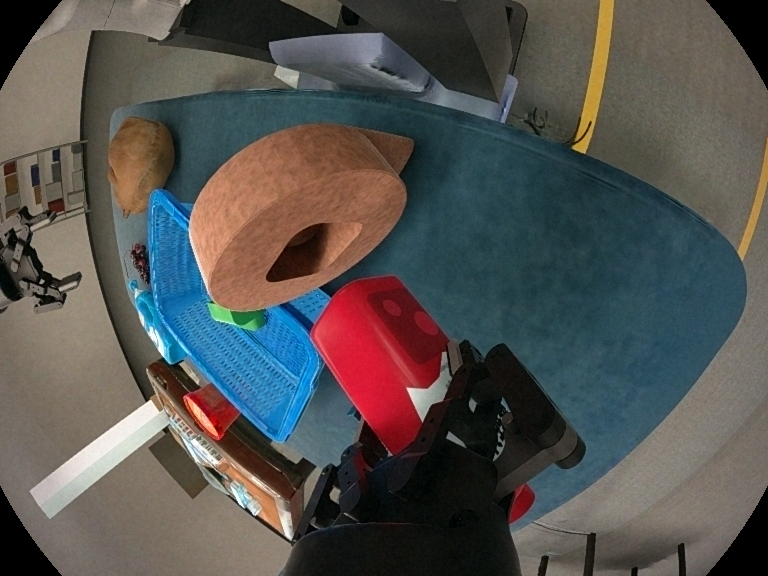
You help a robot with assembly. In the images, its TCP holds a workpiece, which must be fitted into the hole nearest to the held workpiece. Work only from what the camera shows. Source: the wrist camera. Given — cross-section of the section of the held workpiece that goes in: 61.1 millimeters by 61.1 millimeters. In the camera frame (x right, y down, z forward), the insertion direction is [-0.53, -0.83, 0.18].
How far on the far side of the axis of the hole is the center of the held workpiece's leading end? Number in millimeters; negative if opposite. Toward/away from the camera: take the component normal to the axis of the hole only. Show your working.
Leading end at (352, 305), hole at (314, 252)
Gap along the axis ≈ 41.4 mm
Pushed straight in, it lands at (323, 256)
Its miss has a component of 7.7 px farther from the camera
Scale that way ≈ 0.55 px/mm
Offset = 7.7 / 0.55 = 14.0 mm
Answer: 14.0
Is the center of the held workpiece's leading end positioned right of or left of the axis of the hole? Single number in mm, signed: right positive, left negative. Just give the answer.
4.1
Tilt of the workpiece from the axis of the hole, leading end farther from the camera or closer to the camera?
Farther
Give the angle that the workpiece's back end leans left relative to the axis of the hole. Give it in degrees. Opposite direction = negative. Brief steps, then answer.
Leading end at (352, 305)
50 mm back along its center line: (396, 363)
If it were straight, that would be at (391, 367)
The difference has a component of 5.8 px right
At about 1.53 px/mm, that's 5.8 / 1.53 = 3.8 mm
Its back end leans asin(3.8 / 50) = 4° that way, so its leading end points left
Answer: -4
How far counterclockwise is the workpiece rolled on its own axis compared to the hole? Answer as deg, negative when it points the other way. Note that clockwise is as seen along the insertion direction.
0
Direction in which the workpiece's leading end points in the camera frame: [-0.59, -0.73, 0.35]
